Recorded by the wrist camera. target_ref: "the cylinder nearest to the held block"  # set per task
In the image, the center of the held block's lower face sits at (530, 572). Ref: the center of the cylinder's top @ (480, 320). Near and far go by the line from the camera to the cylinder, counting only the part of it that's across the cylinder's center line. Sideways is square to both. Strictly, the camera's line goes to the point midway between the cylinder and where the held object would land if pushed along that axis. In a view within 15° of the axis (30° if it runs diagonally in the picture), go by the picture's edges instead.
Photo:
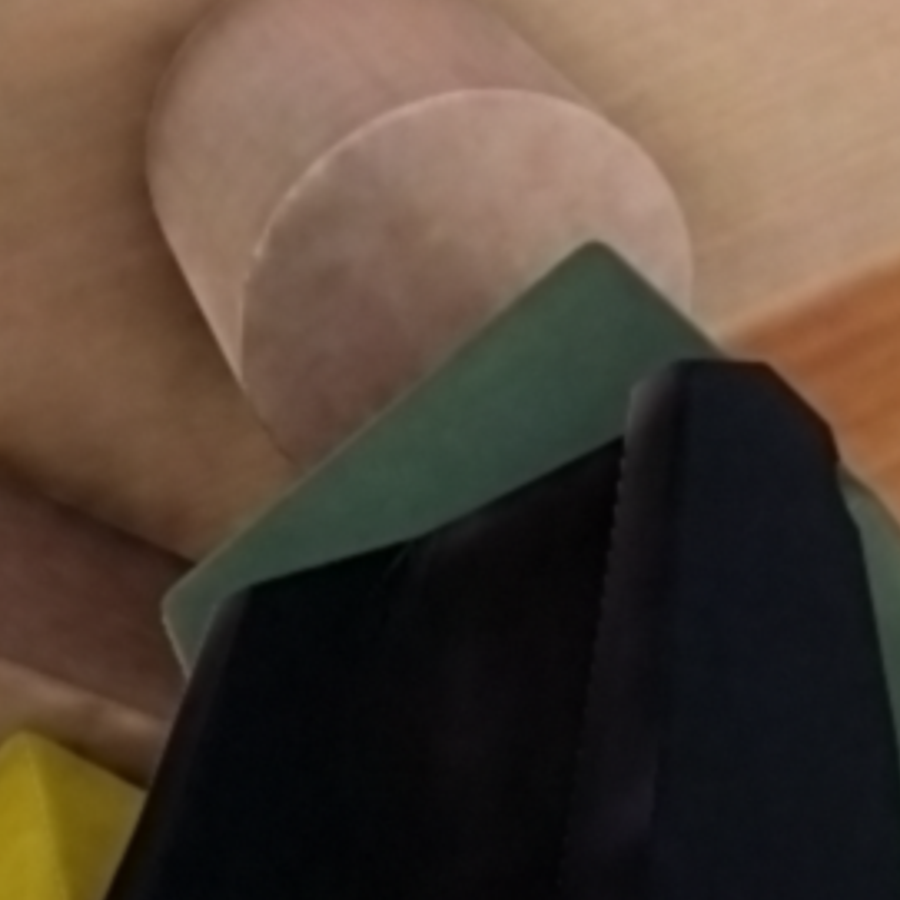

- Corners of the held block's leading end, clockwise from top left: (144, 601), (601, 220), (854, 547), (469, 874)
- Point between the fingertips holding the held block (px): (730, 677)
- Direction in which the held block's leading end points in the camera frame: [-0.43, -0.47, 0.77]
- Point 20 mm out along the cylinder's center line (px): (602, 474)
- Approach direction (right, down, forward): [-0.44, -0.48, 0.76]
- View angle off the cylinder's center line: 30.6°
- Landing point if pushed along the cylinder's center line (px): (410, 396)
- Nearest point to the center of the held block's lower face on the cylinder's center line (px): (611, 485)

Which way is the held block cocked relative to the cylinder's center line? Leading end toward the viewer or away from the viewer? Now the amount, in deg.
Away, 0.7°

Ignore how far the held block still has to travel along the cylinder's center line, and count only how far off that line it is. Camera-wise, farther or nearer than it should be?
Farther

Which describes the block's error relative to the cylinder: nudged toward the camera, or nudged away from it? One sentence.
It's nudged away from the camera.
